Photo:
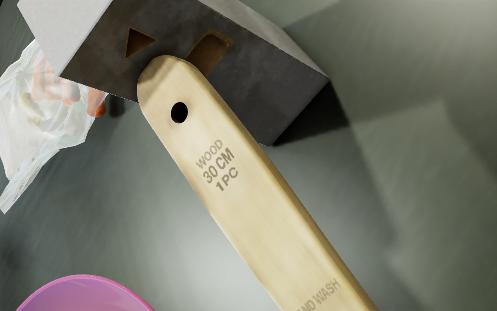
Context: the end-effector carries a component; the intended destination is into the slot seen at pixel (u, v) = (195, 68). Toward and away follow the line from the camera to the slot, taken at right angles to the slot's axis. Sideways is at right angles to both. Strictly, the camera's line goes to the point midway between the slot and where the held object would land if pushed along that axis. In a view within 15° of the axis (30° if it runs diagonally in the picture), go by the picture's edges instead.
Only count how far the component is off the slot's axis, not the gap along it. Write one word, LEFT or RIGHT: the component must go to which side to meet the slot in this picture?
RIGHT

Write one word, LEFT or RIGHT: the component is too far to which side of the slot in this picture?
LEFT

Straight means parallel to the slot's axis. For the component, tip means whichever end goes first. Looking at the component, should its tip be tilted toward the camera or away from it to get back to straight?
away

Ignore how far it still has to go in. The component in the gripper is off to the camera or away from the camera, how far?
To the camera, 16.0 mm.
